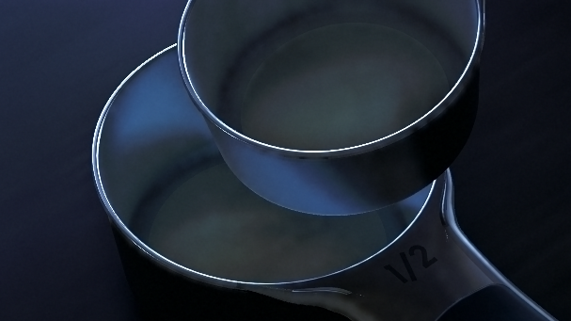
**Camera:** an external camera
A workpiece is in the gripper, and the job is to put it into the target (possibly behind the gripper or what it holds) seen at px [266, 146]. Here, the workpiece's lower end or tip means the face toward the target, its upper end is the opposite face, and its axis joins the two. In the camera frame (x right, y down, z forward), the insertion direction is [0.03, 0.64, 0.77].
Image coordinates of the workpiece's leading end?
x=344, y=107

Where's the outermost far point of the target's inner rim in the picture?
x=271, y=27

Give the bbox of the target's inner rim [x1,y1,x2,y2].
[99, 29, 436, 280]

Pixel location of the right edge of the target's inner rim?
x=437, y=150

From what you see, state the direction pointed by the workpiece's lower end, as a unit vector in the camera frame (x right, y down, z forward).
[0.19, 0.54, 0.82]

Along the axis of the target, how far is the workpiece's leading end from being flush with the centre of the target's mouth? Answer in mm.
10.0 mm

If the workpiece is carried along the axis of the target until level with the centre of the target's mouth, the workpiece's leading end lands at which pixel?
x=343, y=140

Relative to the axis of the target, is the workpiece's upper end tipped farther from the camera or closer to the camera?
closer

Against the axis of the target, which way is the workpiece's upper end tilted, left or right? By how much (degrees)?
left, 9 deg
